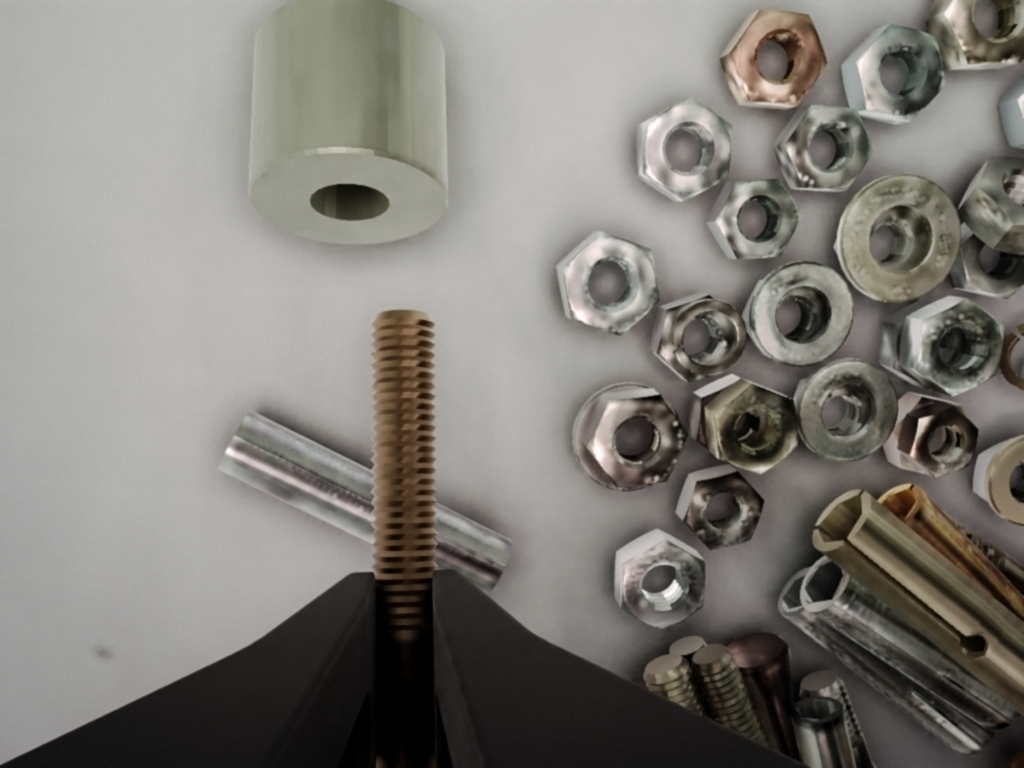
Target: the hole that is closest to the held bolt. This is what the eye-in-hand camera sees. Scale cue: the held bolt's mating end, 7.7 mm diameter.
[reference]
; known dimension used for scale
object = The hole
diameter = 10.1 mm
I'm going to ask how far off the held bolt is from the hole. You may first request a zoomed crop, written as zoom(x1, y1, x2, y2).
zoom(140, 90, 660, 610)
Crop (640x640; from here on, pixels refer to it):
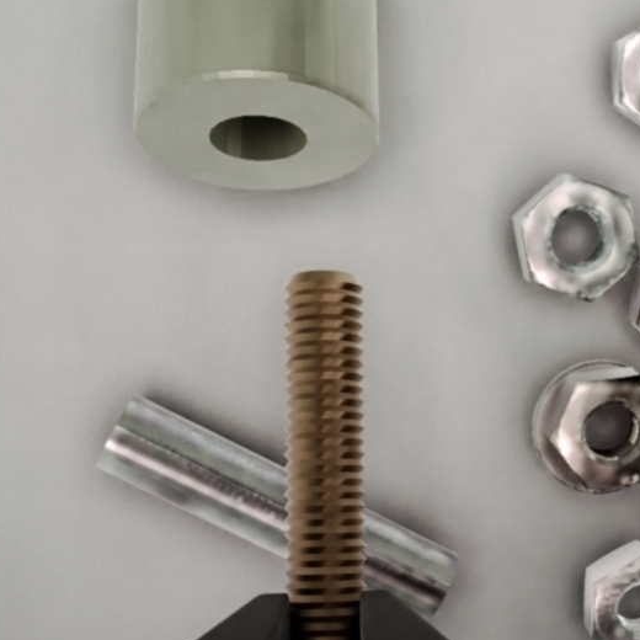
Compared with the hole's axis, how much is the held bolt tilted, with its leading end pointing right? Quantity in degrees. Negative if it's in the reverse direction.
0
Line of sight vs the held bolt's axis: 77°
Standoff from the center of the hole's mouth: 17 mm
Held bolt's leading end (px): (323, 277)
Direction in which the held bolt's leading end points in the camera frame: [-0.03, -0.99, 0.15]
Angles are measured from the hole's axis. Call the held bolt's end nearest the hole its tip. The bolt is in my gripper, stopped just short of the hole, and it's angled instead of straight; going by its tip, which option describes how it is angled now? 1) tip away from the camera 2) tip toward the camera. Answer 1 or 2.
2
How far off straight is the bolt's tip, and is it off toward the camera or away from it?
8°, toward the camera
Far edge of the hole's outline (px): (259, 161)
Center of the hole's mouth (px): (258, 138)
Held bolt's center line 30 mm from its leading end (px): (326, 587)
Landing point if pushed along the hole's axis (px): (322, 125)
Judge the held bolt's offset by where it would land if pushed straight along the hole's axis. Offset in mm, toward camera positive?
3 mm
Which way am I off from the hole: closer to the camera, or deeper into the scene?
Closer to the camera.
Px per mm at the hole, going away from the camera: 4.5
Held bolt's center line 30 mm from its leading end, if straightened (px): (326, 585)
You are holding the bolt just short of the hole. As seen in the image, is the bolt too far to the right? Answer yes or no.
Yes
